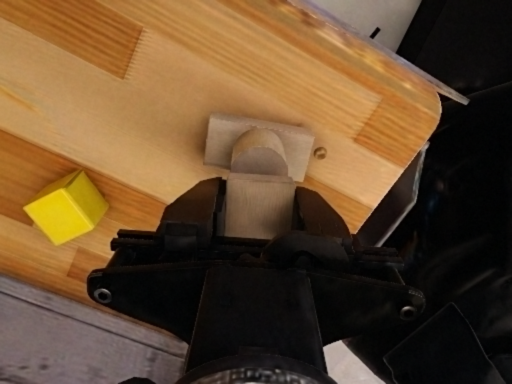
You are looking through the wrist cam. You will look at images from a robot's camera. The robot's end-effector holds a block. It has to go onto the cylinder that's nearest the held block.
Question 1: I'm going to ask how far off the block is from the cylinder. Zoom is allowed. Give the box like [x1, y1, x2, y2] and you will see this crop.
[180, 130, 320, 270]
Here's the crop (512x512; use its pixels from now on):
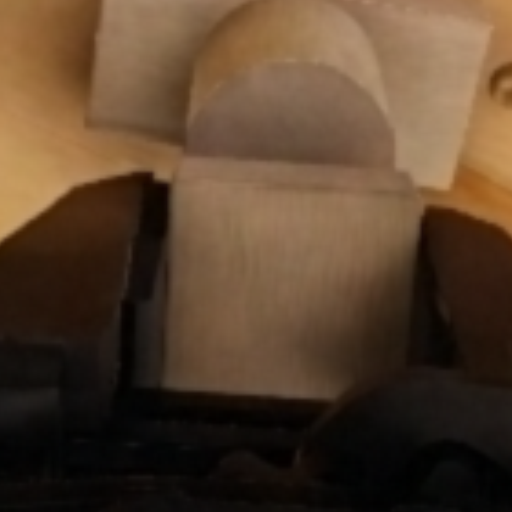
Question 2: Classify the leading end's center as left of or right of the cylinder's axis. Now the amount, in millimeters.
0.9 mm left
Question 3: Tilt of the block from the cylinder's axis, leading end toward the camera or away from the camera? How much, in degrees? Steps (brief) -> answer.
Leading end at [286, 279]
10 mm back along its center line: [287, 299]
If it were straight, that would be at [287, 317]
The difference has a component of 17.1 px toward the camera
At about 7.13 px/mm, that's 17.1 / 7.13 = 2.4 mm
Its rear end leans asin(2.4 / 10) = 14° that way, so its leading end points away from the camera
Answer: 14 deg away
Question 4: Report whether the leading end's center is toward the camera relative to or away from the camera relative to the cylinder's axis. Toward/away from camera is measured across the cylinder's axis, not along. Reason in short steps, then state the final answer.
Leading end at [286, 279], cylinder at [289, 159]
Gap along the axis ≈ 18.1 mm
Pushed straight on, it lands at [285, 217]
Its miss has a component of 58.2 px away from the camera
Scale that way ≈ 6.53 px/mm
Offset = 58.2 / 6.53 = 8.9 mm
Answer: away
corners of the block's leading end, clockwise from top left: [177, 154], [412, 169], [391, 399], [164, 384]
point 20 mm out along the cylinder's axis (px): [292, 223]
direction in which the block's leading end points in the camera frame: [-0.01, -0.21, 0.98]
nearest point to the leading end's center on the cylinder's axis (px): [291, 216]
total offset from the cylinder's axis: 8.9 mm
